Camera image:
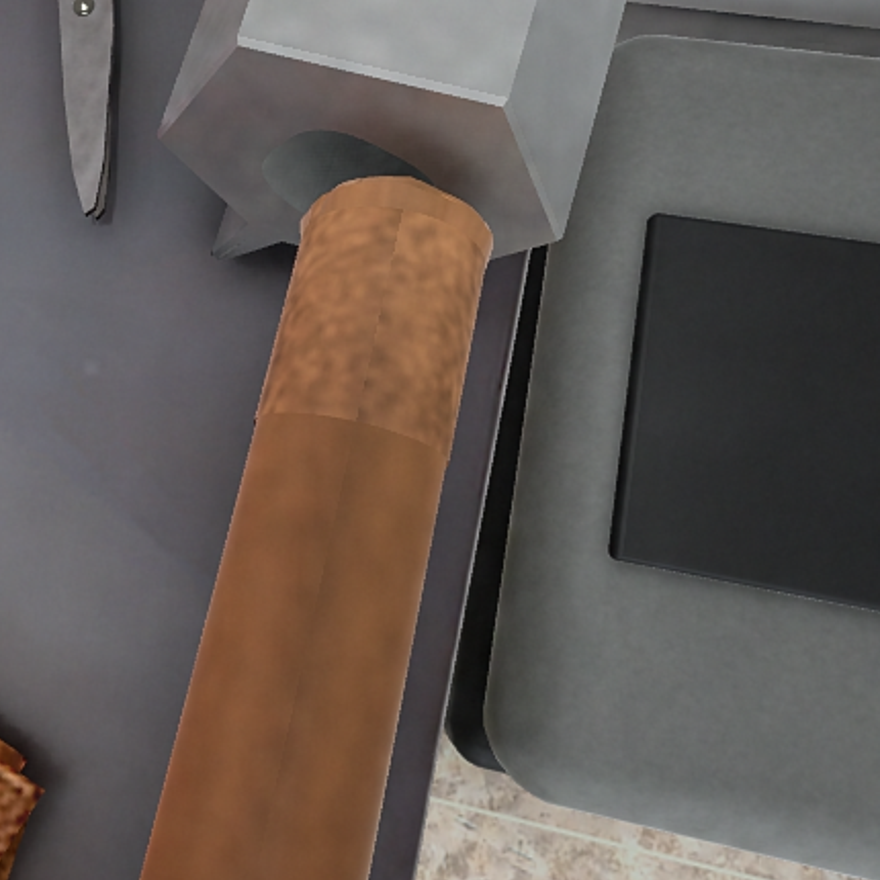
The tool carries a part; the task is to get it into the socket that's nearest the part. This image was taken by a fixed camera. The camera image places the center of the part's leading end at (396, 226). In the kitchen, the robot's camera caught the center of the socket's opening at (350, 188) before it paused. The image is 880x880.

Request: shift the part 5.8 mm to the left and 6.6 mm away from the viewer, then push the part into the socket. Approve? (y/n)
No. Tilt the part's rear end 4° to the left and 5° away from the viewer, pivoting on its leading end. Then make that move, and slide it straight in.
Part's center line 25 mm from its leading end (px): (343, 466)
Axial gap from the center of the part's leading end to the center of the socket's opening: 6.0 mm
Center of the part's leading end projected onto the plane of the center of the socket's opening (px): (413, 172)
